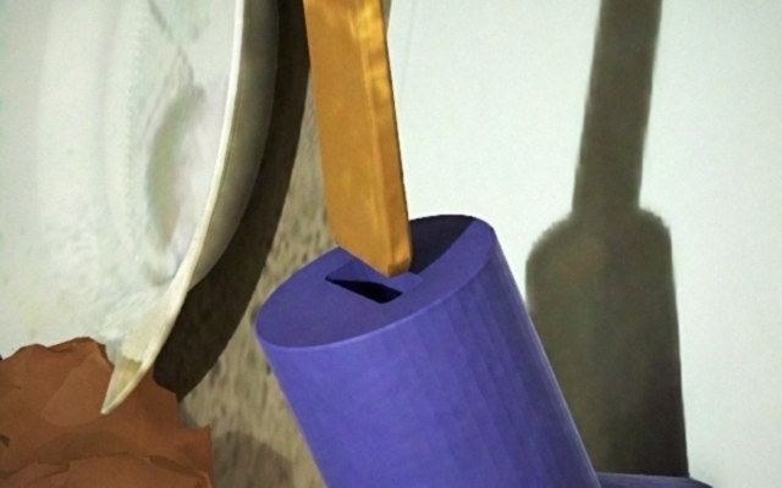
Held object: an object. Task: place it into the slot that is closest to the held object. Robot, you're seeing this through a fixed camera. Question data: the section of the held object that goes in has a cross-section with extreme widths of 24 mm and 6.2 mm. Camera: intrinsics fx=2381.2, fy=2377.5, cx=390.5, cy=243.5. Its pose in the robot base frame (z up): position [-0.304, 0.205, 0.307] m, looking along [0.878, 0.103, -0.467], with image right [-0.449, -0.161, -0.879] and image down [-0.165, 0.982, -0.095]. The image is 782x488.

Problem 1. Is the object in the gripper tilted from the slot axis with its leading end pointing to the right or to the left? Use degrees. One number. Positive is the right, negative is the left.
-15.0
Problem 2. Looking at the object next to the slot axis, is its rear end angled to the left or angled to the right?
right
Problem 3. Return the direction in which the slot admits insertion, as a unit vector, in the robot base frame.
[0.00, 0.82, -0.57]
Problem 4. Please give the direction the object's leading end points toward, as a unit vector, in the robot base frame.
[0.18, 0.91, -0.38]
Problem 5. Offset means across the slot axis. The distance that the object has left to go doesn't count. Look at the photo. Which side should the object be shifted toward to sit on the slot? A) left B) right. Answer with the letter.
A
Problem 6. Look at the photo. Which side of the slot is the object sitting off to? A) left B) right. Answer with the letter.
B
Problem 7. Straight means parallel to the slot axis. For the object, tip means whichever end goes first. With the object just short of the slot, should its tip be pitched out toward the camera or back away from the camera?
Out toward the camera
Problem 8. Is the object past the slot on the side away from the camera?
No
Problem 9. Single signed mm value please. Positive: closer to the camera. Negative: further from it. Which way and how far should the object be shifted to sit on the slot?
-1.4
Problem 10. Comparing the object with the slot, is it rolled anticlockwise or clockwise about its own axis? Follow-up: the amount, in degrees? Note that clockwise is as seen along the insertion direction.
1.0 degrees anticlockwise
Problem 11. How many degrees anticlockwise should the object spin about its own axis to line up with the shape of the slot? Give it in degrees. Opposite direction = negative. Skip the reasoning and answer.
-1.0
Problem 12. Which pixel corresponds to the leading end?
(372, 258)
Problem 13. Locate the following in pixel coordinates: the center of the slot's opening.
(373, 278)
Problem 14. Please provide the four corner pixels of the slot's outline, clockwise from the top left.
(321, 278), (363, 253), (427, 279), (384, 305)
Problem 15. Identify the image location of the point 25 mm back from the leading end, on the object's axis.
(357, 138)
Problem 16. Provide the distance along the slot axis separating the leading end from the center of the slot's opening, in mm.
4.5
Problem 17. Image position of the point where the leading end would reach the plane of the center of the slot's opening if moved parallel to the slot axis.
(381, 278)
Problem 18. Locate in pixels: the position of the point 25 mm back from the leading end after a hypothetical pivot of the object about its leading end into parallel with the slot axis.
(322, 144)
